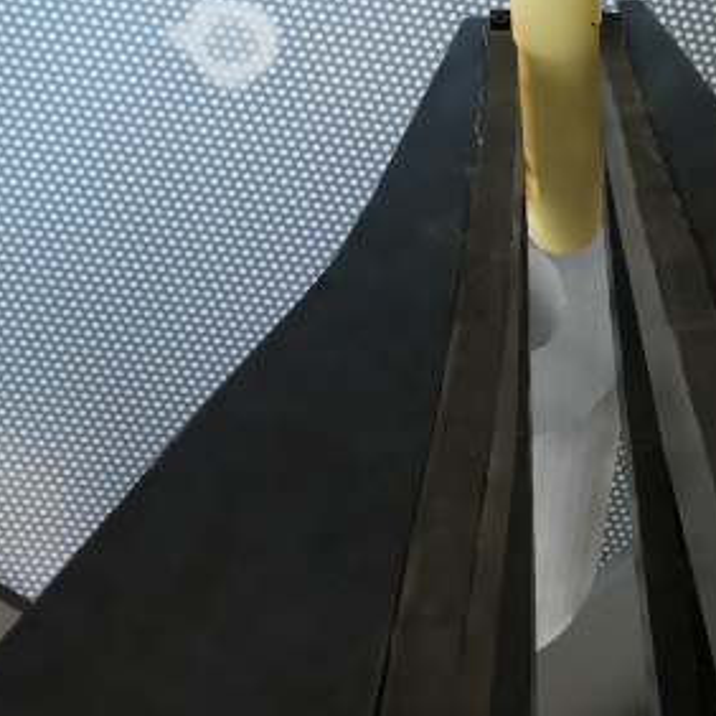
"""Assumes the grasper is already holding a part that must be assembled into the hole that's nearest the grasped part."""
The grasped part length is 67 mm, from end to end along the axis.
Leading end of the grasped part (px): [563, 229]
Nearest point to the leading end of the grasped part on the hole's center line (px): [516, 202]
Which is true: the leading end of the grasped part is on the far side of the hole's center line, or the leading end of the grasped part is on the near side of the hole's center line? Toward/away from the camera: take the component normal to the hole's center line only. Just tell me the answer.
Near side
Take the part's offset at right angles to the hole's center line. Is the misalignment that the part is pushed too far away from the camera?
No
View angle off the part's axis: 34.8°
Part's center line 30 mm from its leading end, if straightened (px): [587, 7]
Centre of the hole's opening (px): [509, 296]
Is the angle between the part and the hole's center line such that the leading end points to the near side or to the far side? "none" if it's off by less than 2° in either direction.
none
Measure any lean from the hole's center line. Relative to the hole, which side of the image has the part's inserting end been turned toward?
Right
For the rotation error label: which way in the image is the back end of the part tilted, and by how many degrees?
Left, 5.3°
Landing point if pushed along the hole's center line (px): [553, 324]
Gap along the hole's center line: 15.7 mm
